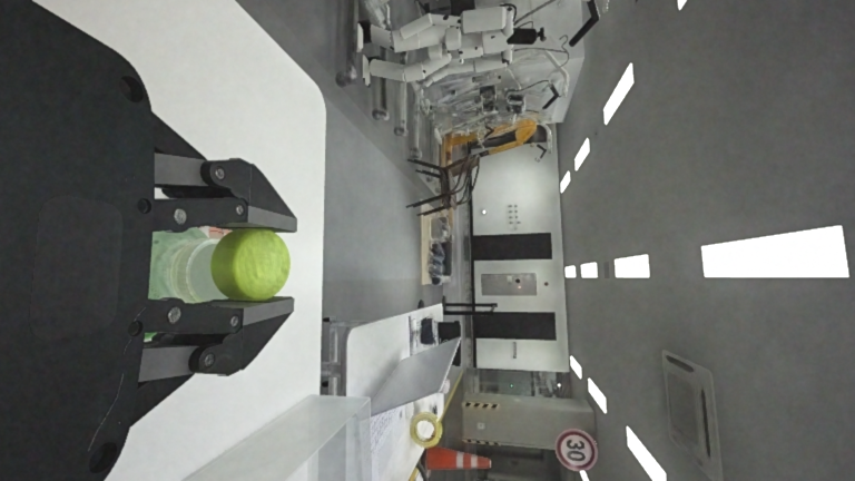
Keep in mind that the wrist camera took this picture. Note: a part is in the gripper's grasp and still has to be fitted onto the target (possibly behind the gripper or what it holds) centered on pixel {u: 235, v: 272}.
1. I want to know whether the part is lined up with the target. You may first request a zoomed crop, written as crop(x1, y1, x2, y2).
crop(170, 190, 320, 340)
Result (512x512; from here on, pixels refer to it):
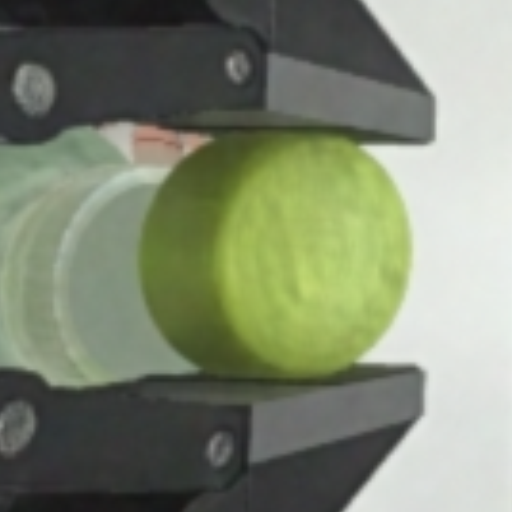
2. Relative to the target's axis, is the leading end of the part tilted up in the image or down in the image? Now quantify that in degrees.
up, 1°
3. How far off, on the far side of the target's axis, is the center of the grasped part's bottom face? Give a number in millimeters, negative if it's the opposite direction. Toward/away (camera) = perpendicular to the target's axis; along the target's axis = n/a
-2.1
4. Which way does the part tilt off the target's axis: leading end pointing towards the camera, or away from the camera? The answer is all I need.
away
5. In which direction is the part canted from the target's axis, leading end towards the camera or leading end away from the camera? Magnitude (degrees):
away, 10°
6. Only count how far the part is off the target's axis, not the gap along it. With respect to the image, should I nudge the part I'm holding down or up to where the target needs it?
down
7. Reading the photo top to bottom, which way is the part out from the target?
Toward the top
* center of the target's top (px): (224, 282)
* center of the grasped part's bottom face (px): (257, 254)
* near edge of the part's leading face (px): (136, 254)
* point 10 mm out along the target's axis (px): (293, 281)
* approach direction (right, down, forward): [-0.98, 0.04, 0.22]
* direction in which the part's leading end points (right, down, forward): [-0.92, 0.03, 0.38]
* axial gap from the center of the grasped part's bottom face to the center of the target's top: 6.5 mm
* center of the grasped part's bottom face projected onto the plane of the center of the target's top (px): (212, 255)
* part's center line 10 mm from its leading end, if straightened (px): (327, 252)
